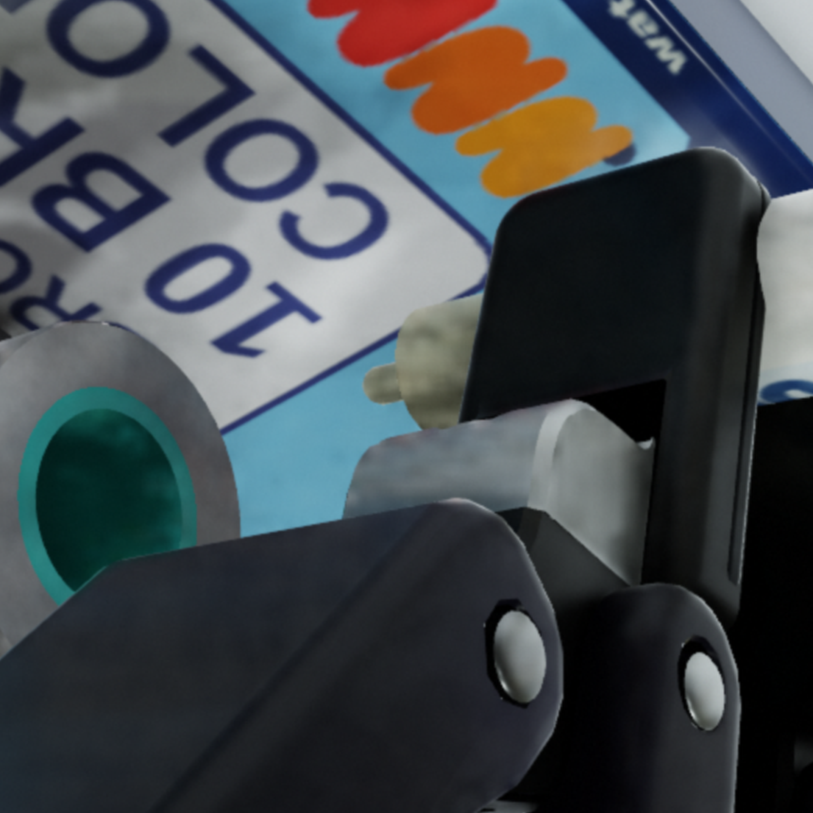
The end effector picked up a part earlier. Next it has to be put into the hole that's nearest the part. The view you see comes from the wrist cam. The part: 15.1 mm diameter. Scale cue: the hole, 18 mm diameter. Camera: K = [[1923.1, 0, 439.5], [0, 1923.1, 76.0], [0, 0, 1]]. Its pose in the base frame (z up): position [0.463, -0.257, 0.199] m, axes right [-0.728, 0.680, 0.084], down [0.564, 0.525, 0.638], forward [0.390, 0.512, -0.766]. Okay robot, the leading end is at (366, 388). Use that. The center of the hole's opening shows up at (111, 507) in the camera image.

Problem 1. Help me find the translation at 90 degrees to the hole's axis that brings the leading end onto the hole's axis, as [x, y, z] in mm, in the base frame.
[2.2, -4.7, 9.0]
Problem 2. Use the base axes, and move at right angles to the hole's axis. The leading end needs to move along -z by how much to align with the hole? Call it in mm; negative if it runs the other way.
-9
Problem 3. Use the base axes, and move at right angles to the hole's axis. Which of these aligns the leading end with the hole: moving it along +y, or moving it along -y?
-y
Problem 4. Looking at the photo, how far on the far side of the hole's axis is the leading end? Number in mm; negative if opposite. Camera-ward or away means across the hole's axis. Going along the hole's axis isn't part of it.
9
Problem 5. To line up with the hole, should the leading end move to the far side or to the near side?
Near side
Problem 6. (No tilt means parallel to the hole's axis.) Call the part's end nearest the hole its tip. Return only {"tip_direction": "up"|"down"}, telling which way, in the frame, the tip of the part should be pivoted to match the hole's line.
{"tip_direction": "down"}
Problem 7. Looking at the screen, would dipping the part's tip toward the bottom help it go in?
Yes
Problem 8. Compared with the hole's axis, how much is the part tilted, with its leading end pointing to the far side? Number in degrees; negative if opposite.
1
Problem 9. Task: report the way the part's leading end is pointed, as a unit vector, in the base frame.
[0.94, -0.12, -0.33]
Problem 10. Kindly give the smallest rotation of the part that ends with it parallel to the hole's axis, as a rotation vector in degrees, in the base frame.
[0, -2, 1]
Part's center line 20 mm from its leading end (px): (554, 347)
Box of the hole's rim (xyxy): [35, 409, 182, 609]
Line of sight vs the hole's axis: 45°
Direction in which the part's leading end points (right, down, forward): [-0.79, 0.26, 0.55]
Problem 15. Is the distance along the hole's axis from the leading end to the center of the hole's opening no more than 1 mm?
No
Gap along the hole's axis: 24 mm
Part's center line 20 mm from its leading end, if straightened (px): (554, 338)
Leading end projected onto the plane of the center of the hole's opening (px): (169, 440)
